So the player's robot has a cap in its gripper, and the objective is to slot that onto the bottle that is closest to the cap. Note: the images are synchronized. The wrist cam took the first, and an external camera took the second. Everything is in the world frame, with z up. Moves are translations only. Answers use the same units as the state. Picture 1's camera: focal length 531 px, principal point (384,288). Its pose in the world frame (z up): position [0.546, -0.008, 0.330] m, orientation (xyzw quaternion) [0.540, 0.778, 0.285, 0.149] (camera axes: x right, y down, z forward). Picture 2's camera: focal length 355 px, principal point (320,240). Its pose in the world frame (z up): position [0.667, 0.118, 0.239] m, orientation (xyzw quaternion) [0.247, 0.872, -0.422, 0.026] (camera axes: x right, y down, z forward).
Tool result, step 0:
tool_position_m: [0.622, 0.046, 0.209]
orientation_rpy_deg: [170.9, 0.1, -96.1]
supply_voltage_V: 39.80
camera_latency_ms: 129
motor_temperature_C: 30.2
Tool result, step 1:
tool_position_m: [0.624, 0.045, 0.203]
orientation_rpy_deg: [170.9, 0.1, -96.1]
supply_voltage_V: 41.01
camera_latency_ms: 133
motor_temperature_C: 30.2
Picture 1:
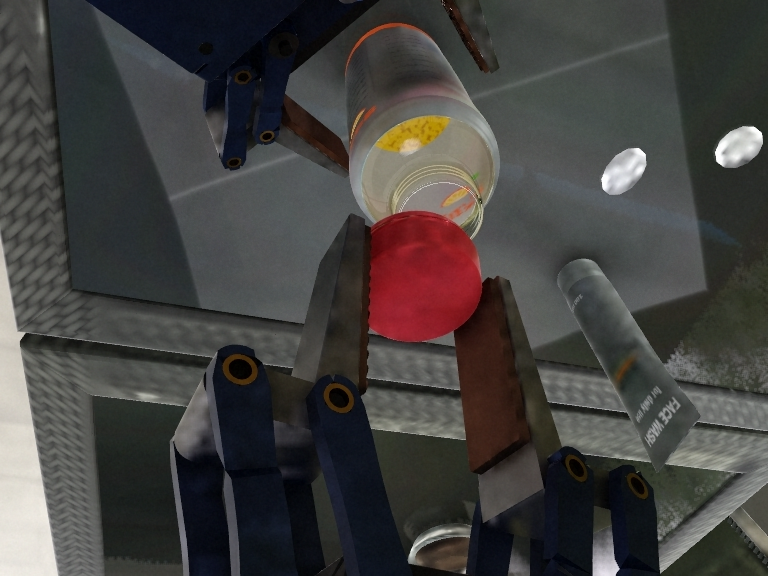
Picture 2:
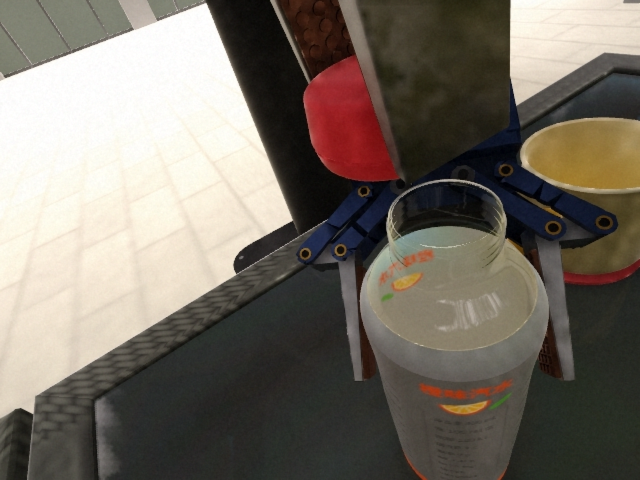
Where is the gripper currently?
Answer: [0.624, 0.045, 0.203]
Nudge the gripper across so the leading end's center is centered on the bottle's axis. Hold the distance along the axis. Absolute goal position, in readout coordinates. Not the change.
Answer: [0.618, 0.055, 0.203]
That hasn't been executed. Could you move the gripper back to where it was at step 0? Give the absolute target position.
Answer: [0.622, 0.046, 0.209]
